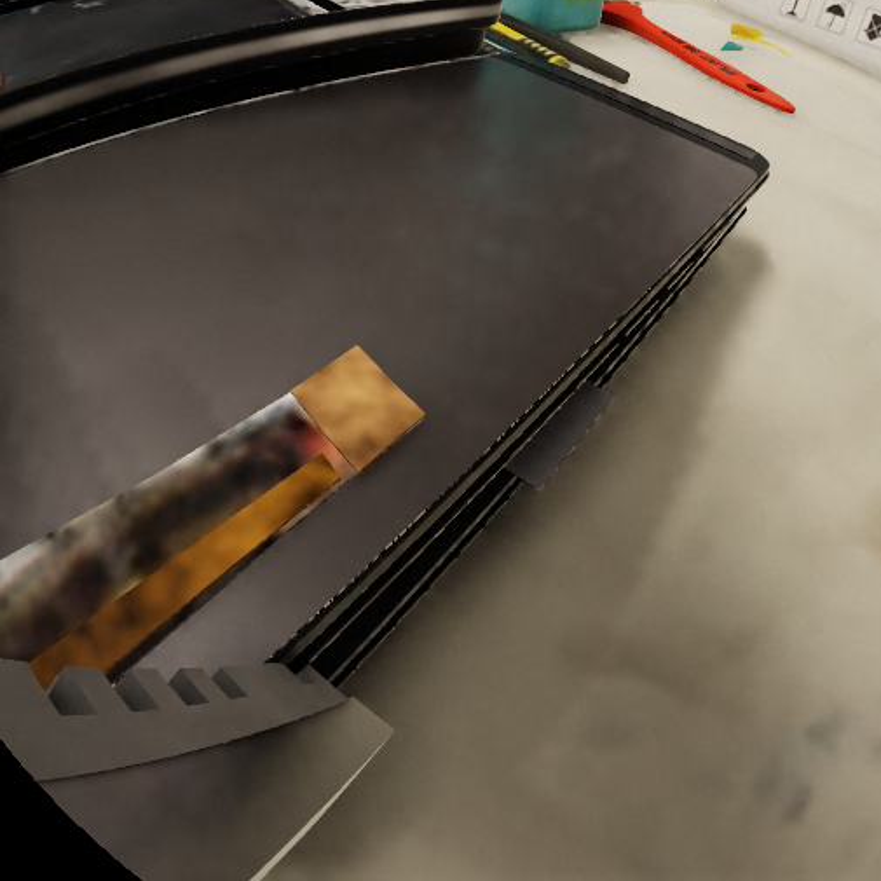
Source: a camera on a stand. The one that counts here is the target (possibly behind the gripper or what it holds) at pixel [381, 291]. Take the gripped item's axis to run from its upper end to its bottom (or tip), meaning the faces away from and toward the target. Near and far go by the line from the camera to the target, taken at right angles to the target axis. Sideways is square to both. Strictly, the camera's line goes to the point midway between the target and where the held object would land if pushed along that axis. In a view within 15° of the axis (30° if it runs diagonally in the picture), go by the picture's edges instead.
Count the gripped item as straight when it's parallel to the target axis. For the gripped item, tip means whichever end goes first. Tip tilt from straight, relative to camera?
3° toward the camera.
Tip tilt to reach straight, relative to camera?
3° away from the camera.
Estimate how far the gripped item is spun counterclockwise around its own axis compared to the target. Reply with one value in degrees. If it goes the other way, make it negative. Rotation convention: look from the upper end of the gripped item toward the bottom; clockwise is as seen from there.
0
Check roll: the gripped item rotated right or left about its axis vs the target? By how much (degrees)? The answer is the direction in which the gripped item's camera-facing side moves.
0 degrees
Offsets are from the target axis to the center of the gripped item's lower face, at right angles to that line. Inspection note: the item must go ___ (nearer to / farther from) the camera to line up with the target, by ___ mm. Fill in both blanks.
Nearer to, 3.5 mm
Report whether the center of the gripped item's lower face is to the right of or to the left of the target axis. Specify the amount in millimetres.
0.5 mm left
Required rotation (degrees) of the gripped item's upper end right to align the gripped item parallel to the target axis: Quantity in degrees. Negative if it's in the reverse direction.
-4
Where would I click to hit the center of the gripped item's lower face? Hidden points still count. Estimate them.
(375, 211)
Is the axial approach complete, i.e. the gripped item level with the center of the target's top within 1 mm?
no
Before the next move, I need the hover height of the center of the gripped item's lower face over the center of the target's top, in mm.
10.7
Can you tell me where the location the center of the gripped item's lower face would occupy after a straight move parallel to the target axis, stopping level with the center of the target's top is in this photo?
(377, 274)
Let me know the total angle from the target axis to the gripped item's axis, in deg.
5
